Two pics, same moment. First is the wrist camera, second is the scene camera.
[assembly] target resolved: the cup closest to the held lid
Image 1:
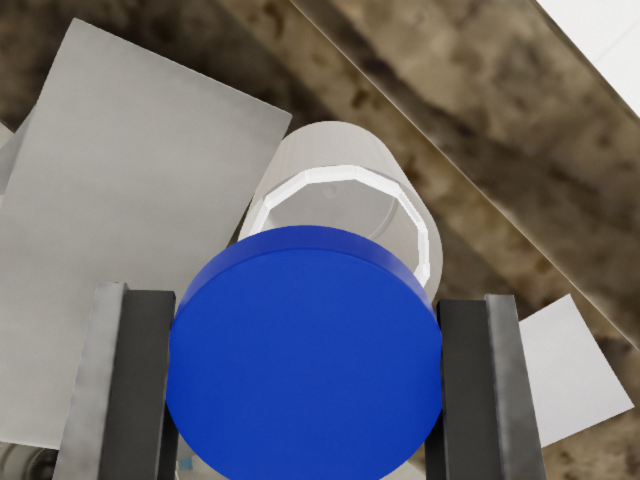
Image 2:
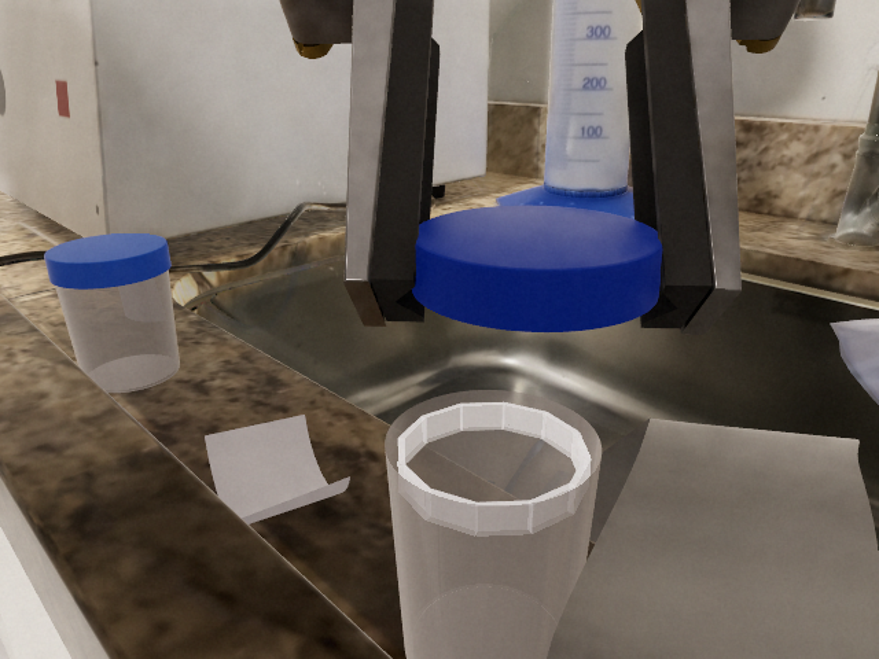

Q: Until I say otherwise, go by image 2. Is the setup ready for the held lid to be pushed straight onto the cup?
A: Not yet. Move the held lid 6.9 mm left and 2.8 mm towards the camera. Then guide it straight on.
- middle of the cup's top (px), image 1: (338, 261)
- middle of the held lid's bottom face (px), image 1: (305, 351)
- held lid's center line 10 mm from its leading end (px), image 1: (305, 381)
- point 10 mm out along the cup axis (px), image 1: (340, 280)
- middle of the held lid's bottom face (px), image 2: (532, 285)
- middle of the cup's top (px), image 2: (491, 447)
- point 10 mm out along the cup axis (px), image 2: (492, 404)
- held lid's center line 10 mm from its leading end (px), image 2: (534, 233)
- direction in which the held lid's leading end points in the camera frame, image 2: [0.01, 0.92, 0.39]
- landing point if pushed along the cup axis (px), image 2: (525, 442)
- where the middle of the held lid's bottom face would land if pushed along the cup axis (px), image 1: (305, 272)
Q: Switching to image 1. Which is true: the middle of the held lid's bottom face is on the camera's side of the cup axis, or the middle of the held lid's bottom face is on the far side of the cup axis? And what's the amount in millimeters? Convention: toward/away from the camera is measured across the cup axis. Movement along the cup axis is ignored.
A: far side, 2.0 mm
